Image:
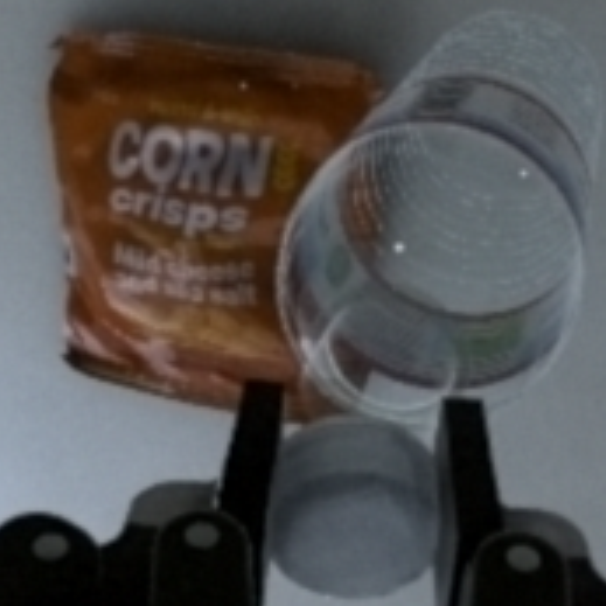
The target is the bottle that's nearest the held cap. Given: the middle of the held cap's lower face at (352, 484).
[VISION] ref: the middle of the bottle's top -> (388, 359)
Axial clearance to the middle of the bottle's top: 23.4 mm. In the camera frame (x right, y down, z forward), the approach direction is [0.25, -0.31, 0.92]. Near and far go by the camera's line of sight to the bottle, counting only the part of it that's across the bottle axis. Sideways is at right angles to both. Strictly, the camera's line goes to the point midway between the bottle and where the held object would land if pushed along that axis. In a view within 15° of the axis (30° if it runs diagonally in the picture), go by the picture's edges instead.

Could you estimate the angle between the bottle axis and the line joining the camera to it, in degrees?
33
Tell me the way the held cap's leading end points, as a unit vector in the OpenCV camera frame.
[-0.02, -0.33, 0.94]
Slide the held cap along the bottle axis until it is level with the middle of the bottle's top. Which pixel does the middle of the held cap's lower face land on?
(386, 409)
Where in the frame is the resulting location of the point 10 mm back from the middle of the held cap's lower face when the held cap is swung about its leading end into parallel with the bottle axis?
(335, 521)
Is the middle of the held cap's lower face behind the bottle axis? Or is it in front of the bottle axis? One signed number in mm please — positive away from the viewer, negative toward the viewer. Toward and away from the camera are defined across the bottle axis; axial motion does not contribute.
10.2
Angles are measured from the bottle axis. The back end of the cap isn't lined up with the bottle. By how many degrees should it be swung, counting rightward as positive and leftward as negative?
-15°
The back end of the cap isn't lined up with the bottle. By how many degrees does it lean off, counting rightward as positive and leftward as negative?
+15°
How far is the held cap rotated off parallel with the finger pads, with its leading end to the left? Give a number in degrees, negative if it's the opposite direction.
1
